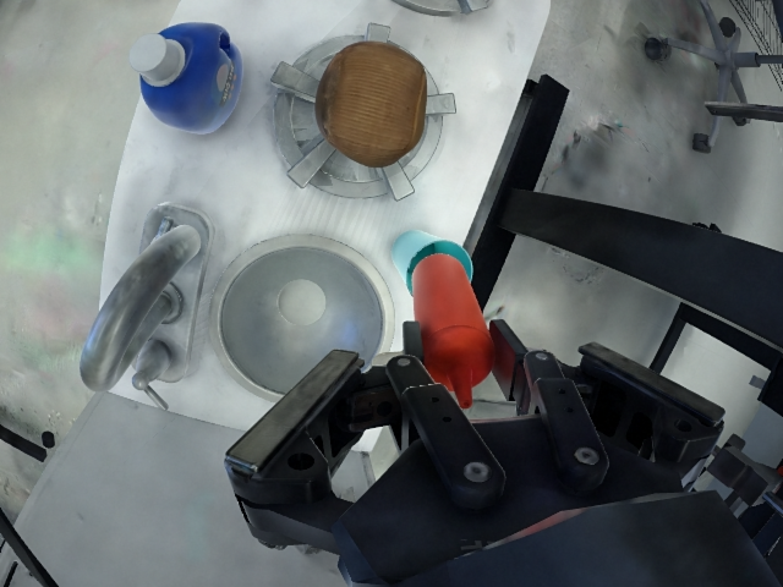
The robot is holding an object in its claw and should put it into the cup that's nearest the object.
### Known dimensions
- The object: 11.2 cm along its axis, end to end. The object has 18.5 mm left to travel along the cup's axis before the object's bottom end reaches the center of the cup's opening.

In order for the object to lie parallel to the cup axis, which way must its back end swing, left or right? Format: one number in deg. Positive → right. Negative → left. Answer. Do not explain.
+14
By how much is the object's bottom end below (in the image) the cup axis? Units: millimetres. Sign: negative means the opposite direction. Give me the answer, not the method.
-4.3
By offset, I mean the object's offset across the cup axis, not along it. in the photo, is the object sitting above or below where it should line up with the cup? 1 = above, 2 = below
1
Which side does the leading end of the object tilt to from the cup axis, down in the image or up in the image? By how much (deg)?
up, 7 degrees
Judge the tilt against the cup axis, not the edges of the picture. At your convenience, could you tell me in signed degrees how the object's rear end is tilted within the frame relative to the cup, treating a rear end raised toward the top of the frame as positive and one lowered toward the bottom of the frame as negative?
-7°
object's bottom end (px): (438, 278)
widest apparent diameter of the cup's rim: 68 px
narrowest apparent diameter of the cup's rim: 60 px
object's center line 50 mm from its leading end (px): (448, 319)
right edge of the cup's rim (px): (471, 273)
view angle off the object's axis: 26 degrees
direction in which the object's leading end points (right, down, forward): [0.02, -0.46, 0.89]
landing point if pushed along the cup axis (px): (429, 269)
